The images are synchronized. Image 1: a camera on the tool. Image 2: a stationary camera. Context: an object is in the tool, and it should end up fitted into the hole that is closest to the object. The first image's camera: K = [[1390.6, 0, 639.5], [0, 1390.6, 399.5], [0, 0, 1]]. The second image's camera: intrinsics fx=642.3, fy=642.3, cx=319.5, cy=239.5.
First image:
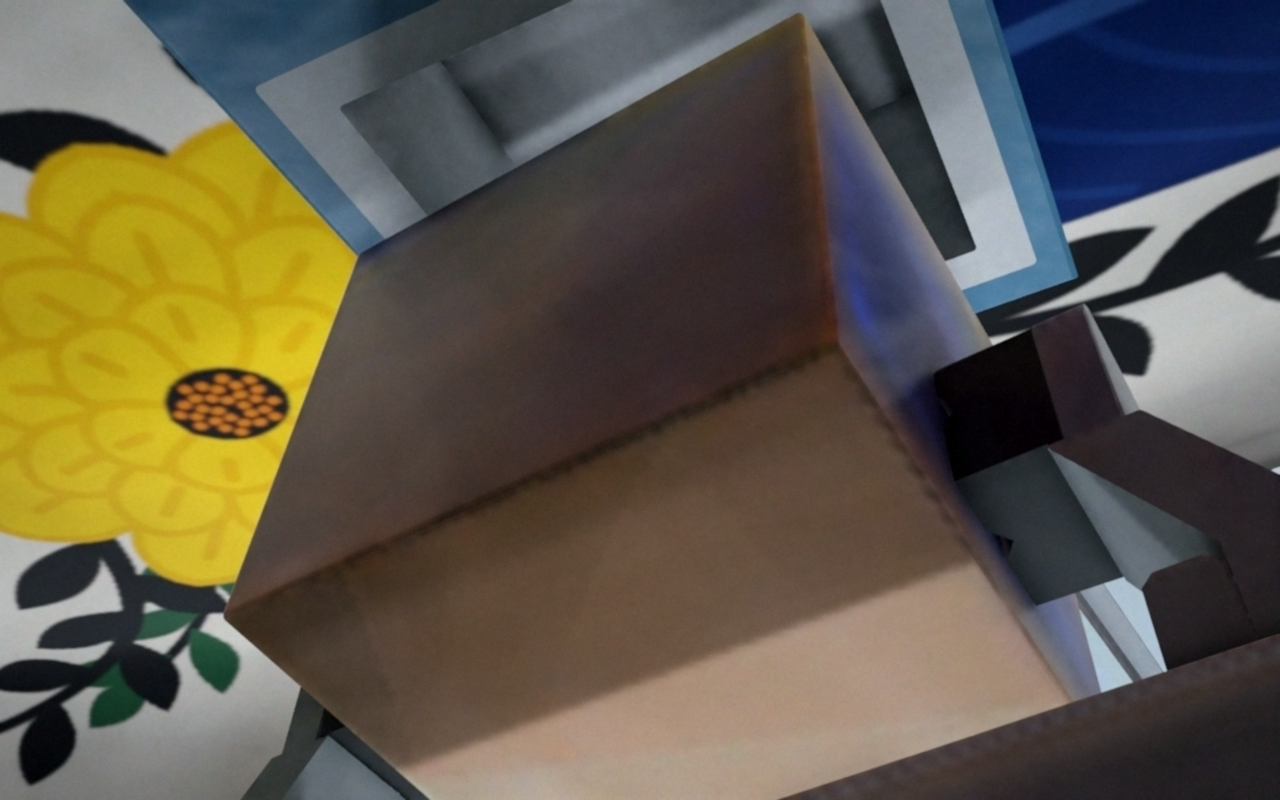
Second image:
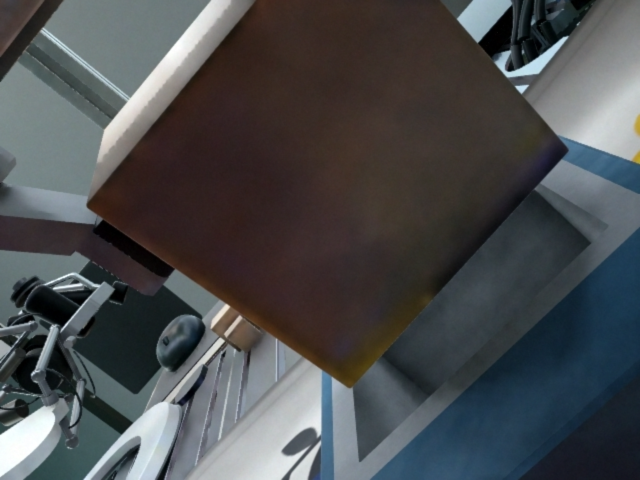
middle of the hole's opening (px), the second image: (445, 289)
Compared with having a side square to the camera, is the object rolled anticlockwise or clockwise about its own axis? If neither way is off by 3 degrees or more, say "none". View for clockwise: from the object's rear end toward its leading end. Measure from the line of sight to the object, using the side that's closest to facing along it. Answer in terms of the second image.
none
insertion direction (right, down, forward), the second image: [0.75, 0.64, 0.18]
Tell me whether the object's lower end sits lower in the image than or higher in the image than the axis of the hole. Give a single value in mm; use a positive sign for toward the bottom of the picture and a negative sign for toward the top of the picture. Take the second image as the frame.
-4.3
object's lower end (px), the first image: (699, 327)
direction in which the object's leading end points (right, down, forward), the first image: [0.05, -0.63, 0.78]
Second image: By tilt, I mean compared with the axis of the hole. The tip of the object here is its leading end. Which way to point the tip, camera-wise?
Toward the camera.
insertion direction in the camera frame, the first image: [-0.08, -0.77, 0.63]
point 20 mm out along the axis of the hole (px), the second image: (377, 229)
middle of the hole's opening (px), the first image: (682, 184)
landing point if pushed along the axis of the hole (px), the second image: (448, 266)
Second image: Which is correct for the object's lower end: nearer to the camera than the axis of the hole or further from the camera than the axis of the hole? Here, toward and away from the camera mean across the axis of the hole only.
further
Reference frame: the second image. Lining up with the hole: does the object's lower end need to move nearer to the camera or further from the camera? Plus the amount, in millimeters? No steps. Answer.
nearer, 7.9 mm
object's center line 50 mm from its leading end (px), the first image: (691, 643)
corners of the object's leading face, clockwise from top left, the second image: (433, 100), (571, 150), (350, 391), (284, 268)
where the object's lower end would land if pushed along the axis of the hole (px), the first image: (685, 236)
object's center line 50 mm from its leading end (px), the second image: (226, 68)
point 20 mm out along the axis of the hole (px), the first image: (701, 303)
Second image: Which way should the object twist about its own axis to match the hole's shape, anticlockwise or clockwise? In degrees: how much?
clockwise, 7 degrees
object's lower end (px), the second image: (398, 221)
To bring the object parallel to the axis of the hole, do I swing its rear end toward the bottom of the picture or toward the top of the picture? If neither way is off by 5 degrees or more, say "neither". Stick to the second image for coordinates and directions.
neither
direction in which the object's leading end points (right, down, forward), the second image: [0.71, 0.57, 0.42]
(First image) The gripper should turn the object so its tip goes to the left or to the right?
So the tip goes to the left.
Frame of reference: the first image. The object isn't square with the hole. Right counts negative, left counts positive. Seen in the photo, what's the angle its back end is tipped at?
6°
